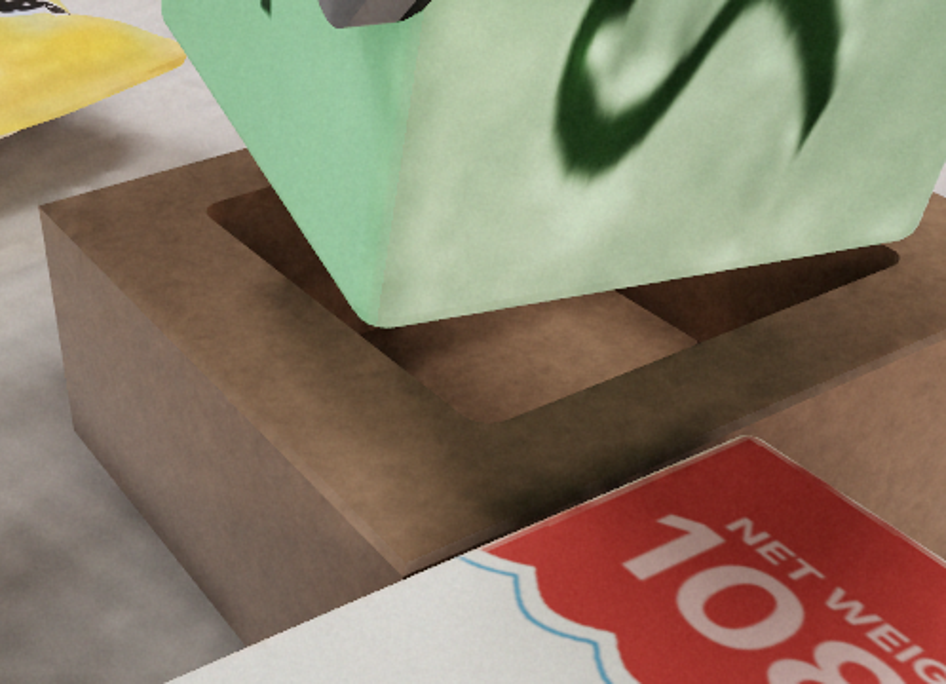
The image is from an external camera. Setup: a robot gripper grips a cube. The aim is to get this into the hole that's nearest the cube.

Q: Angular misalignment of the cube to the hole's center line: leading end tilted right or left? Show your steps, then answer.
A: Leading end at (514, 125)
10 mm back along its center line: (529, 54)
If it were straight, that would be at (517, 49)
The difference has a component of 12.6 px right
At about 8.35 px/mm, that's 12.6 / 8.35 = 1.5 mm
Its rear end leans asin(1.5 / 10) = 9° that way, so its leading end points left
Answer: left
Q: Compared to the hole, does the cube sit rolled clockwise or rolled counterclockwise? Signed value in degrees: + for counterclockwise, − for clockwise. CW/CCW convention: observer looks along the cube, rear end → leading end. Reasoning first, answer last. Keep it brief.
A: Across its leading end, its midline runs from (241, 160) to (754, 95)
Matched to the hole, that would run from (261, 187) to (727, 74)
So it's rolled about 9° clockwise
Answer: -9
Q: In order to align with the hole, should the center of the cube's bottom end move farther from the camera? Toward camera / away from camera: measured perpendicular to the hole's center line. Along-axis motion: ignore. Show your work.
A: Leading end at (514, 125), hole at (537, 231)
Gap along the axis ≈ 24.8 mm
Pushed straight in, it lands at (509, 297)
Its miss has a component of 66.5 px closer to the camera
Scale that way ≈ 3.53 px/mm
Offset = 66.5 / 3.53 = 18.8 mm
Answer: yes
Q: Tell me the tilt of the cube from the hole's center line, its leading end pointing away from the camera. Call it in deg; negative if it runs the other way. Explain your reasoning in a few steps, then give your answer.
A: Leading end at (514, 125)
10 mm back along its center line: (529, 54)
If it were straight, that would be at (517, 49)
The difference has a component of 3.4 px closer to the camera
At about 3.07 px/mm, that's 3.4 / 3.07 = 1.1 mm
Its rear end leans asin(1.1 / 10) = 6° that way, so its leading end points farther from the camera
Answer: 6
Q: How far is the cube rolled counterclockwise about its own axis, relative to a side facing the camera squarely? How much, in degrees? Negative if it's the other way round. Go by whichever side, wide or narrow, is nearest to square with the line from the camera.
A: 33
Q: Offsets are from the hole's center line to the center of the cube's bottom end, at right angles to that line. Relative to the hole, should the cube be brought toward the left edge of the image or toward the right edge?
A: It should be brought toward the right edge.
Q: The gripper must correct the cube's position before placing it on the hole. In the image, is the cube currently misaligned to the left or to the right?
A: To the left
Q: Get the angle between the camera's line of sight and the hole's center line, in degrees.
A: 62°
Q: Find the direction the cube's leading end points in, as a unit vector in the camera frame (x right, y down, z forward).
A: [-0.10, 0.77, 0.63]
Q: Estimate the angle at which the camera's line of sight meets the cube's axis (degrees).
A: 60°
